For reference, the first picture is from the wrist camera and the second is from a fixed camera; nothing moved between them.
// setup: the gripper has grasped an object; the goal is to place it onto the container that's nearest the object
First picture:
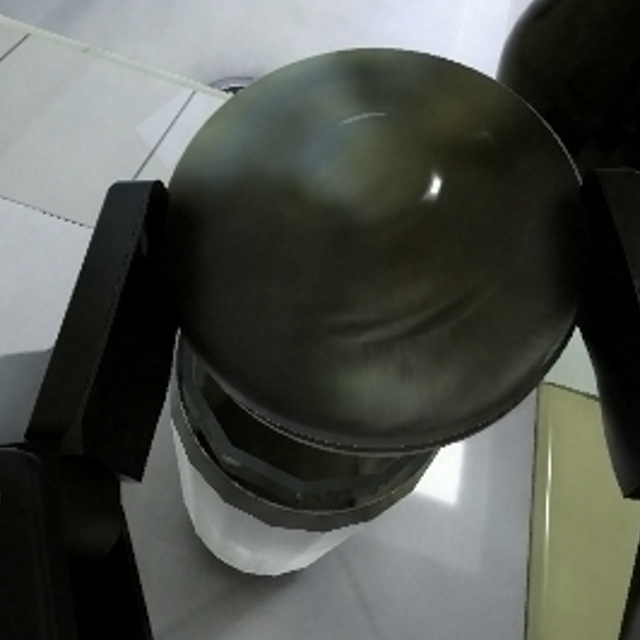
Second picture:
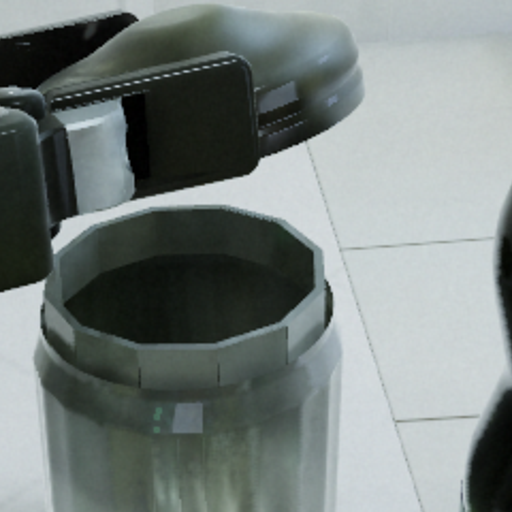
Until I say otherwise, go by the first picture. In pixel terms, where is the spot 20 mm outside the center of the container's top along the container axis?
[344, 291]

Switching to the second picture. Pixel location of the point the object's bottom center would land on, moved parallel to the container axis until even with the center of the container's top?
[198, 273]

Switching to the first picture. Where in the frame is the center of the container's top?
[327, 334]

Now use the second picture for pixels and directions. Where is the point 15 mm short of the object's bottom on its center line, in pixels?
[180, 55]

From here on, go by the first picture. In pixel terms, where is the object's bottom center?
[373, 239]

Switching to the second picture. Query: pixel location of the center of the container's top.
[182, 270]

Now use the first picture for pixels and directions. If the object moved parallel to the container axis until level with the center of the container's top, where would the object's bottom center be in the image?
[338, 323]

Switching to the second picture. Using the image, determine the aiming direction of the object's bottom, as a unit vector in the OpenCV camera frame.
[0.27, 0.88, 0.39]

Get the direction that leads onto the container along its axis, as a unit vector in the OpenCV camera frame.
[0.11, 0.80, 0.58]

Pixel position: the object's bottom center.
[195, 126]

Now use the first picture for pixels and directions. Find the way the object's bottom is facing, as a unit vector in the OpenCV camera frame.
[0.05, 0.54, 0.84]

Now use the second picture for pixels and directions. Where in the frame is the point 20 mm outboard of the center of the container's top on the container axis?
[180, 189]

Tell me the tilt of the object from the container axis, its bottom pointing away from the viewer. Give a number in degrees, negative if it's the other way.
-11

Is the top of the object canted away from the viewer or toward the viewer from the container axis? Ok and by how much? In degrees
11° away

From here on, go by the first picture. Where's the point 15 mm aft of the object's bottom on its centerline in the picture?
[371, 194]

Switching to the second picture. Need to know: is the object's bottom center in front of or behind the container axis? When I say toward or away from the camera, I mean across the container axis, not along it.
In front

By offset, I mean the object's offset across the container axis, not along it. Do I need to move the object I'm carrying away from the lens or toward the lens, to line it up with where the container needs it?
I need to move it away from the lens.

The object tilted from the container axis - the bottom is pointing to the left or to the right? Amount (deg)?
10° right

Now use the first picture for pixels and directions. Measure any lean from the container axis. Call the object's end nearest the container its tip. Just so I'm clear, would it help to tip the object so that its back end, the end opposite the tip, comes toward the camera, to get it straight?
No

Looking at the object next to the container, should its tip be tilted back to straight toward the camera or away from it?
Its tip should be tilted back toward the camera.
